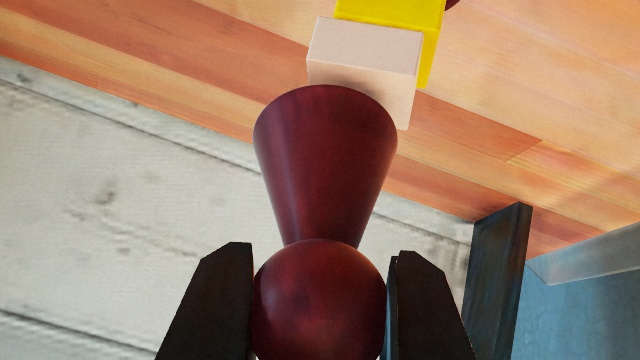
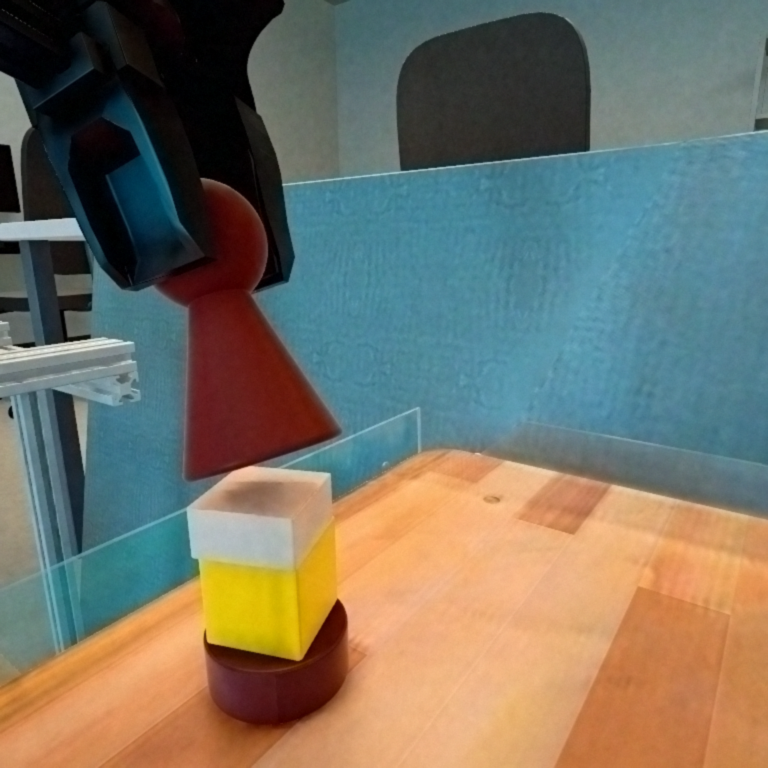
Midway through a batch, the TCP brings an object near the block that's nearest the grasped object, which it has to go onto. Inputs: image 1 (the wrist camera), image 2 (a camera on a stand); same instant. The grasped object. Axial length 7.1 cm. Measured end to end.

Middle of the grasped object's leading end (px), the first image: (325, 139)
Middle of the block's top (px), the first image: (359, 97)
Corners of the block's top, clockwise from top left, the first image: (304, 58), (416, 77), (407, 131), (311, 114)
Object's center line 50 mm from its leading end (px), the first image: (320, 293)
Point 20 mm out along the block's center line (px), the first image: (344, 162)
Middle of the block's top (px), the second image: (263, 488)
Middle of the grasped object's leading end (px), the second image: (266, 458)
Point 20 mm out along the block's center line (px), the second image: (258, 416)
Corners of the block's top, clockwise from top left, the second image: (184, 507), (239, 464), (332, 472), (292, 519)
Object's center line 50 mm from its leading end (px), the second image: (210, 265)
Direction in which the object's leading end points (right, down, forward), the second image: [0.29, 0.96, -0.04]
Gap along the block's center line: 11.6 mm
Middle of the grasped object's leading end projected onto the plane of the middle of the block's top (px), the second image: (269, 502)
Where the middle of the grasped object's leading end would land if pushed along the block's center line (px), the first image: (334, 103)

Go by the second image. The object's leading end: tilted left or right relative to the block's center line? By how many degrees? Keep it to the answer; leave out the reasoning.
Right, 12°

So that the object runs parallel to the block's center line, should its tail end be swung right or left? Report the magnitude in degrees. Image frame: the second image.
Right, 12°

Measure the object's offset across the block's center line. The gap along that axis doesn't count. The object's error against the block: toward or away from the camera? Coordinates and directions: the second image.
Toward

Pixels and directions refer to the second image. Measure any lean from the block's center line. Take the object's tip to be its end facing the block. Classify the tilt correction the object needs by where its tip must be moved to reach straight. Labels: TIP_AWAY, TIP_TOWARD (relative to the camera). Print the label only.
TIP_AWAY

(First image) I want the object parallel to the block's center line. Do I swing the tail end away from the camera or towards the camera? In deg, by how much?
Away, 21°

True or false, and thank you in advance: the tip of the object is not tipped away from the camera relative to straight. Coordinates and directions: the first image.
False
